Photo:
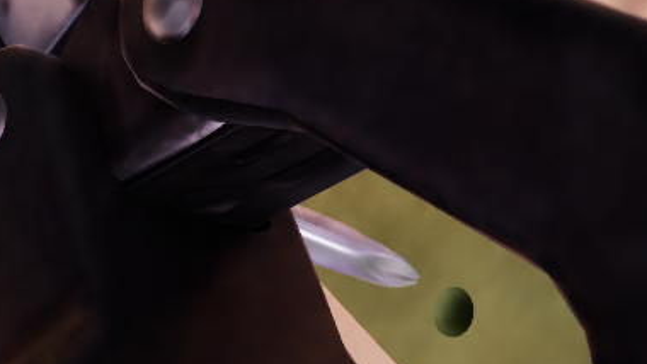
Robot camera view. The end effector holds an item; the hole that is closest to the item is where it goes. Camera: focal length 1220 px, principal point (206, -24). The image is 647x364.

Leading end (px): (415, 278)
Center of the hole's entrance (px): (453, 312)
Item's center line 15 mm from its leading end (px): (331, 244)
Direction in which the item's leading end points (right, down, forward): [0.79, 0.40, 0.45]
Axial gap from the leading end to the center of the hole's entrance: 9.7 mm
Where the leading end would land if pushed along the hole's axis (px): (459, 290)
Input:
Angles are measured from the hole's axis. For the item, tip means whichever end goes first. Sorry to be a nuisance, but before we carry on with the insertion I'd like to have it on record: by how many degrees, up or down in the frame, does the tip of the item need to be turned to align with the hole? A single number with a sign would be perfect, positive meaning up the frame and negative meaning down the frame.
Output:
+5°
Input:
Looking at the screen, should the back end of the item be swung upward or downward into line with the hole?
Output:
downward
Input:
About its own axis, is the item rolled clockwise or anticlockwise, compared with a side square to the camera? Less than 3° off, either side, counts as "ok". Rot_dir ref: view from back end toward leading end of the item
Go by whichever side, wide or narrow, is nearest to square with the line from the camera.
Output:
Clockwise
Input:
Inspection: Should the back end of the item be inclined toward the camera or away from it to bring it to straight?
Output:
The back end should be inclined 9° toward the camera.
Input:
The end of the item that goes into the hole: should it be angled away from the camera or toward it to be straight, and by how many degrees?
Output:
Away from the camera, 9°
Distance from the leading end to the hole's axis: 3.0 mm
